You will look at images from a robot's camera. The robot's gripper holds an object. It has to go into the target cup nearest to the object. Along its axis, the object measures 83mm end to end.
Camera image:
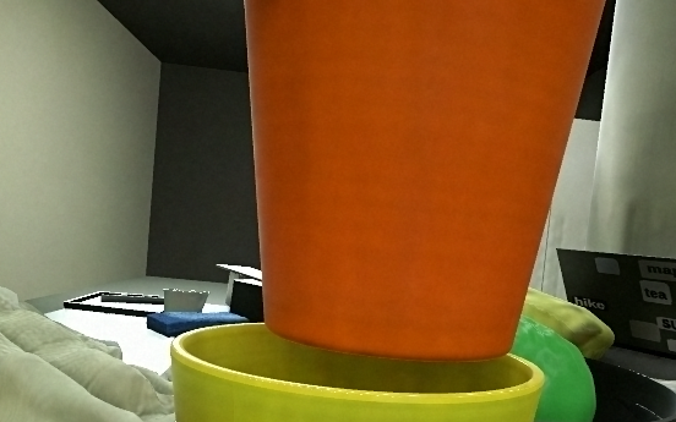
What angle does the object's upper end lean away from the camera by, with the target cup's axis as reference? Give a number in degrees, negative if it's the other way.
1

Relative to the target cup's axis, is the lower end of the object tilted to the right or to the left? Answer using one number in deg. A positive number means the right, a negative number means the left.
0

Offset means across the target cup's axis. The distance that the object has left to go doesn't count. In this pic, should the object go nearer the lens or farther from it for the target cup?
Nearer

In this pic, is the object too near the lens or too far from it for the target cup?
Too far
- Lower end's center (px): [387, 339]
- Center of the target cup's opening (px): [360, 351]
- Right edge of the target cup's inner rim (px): [529, 367]
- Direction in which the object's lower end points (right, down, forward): [-0.10, 0.99, 0.07]
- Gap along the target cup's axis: 2 mm
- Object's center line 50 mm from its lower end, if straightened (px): [411, 114]
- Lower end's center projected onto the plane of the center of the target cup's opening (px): [386, 349]
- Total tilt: 1°
